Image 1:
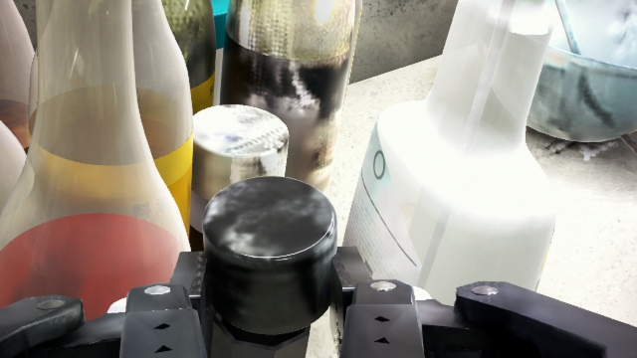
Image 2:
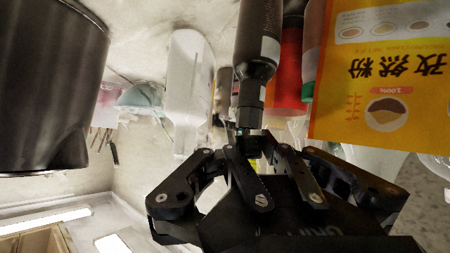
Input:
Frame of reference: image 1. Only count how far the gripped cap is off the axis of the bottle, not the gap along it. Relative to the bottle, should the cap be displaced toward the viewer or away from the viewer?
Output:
Toward the viewer
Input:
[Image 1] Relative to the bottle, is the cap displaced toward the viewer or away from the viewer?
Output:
Away from the viewer
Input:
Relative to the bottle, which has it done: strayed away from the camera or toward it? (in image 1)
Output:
away
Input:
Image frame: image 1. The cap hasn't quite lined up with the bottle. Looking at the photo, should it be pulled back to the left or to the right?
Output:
It should be pulled back to the left.
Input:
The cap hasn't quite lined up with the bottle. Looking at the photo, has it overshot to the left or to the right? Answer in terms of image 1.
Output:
It has overshot to the right.
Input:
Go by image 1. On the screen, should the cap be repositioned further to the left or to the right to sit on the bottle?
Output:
It should be repositioned further to the left.
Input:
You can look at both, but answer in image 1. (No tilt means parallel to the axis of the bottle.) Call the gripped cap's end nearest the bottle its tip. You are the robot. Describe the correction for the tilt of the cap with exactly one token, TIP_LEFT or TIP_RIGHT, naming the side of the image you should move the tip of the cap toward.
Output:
TIP_LEFT
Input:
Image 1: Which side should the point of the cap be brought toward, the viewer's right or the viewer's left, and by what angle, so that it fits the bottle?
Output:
The viewer's left, 6.7°
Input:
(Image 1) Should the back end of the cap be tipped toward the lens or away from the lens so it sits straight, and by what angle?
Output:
Away from the lens, 2.8°
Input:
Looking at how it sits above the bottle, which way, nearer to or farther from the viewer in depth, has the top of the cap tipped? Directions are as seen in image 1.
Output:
Toward the viewer
